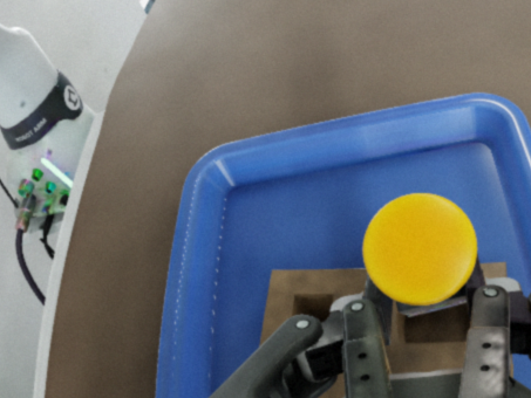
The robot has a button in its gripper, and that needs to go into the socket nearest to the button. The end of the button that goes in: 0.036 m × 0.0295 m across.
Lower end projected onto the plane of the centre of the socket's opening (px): [439, 301]
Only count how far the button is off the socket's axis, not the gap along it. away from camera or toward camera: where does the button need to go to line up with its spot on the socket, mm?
toward camera, 5.0 mm
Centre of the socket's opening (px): [433, 312]
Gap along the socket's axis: 2.75 cm
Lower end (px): [434, 281]
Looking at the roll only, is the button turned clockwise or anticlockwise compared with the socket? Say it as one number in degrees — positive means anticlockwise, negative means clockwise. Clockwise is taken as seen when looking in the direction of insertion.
+12.7
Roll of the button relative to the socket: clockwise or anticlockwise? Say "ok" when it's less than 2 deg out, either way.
Anticlockwise
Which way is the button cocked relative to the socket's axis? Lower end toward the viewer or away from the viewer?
Away
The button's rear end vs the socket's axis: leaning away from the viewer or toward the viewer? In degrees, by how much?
Toward, 14.7 deg
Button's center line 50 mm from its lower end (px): [425, 262]
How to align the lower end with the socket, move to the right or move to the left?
Left
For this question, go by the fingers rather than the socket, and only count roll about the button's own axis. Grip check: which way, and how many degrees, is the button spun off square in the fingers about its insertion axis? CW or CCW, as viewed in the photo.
CCW 7.6°
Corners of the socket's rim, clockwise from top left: [397, 284], [470, 281], [472, 341], [395, 343]
